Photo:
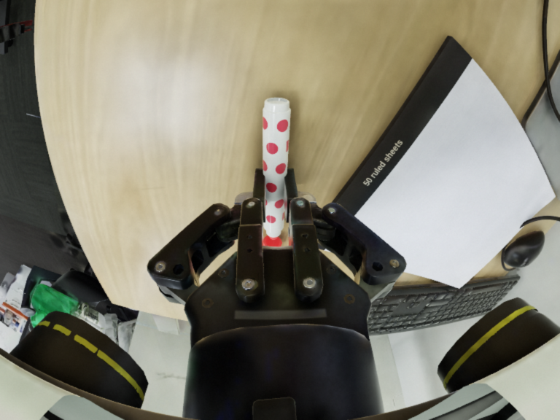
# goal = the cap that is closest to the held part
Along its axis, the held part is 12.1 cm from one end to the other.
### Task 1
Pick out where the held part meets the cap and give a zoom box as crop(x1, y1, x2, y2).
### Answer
crop(230, 180, 330, 280)
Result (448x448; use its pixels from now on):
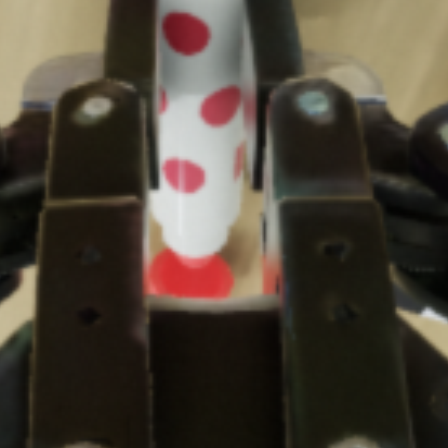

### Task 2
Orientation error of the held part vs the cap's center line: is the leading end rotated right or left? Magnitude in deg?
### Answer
9° right

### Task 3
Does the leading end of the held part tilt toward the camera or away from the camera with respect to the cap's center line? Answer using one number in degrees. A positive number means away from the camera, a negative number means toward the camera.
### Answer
2

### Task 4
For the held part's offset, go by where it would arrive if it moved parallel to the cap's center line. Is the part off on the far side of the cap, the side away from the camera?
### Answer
No

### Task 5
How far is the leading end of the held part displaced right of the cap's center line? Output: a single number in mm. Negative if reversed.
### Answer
0
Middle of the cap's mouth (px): [191, 276]
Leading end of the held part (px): [194, 259]
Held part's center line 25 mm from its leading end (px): [196, 167]
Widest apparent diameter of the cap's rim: 65 px
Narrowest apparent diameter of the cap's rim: 48 px
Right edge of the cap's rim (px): [223, 284]
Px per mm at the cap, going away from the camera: 3.6
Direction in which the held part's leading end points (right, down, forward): [-0.03, 0.75, 0.67]
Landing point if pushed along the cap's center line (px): [187, 286]
